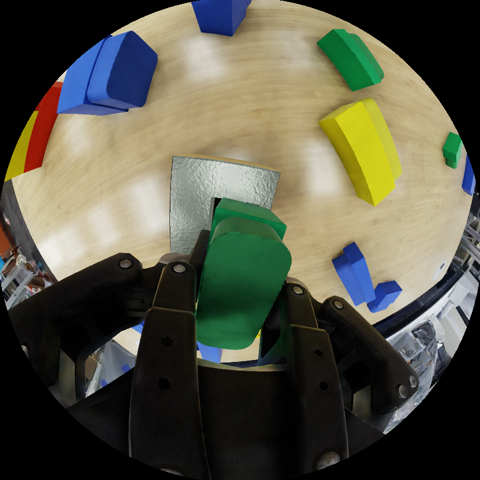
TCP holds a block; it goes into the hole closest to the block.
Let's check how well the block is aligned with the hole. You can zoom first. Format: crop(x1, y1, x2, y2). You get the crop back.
crop(110, 140, 370, 400)
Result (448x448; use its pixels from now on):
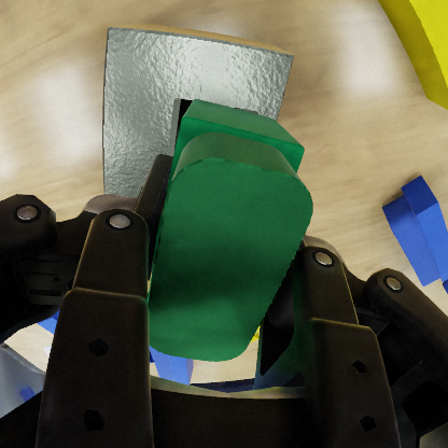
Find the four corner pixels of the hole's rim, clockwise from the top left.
[174, 97], [259, 111], [227, 236], [161, 227]
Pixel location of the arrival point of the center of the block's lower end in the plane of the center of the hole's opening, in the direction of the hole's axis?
[214, 173]
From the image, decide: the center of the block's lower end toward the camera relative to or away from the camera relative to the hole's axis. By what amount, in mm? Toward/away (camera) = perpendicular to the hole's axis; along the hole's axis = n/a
Toward, 1.7 mm
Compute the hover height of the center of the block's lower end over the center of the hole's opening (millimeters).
9.6 mm
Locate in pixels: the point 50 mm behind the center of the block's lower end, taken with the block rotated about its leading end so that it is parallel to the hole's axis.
[214, 289]
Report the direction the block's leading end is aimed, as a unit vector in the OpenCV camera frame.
[-0.03, -0.36, 0.93]
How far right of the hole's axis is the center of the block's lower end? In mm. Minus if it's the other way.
4.4
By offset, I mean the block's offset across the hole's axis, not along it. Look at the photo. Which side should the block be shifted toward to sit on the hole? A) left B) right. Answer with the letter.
A
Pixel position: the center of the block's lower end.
[214, 185]
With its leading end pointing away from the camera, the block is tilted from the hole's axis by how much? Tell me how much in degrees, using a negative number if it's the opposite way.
9
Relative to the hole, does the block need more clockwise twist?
No.
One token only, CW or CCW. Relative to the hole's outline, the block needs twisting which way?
CCW
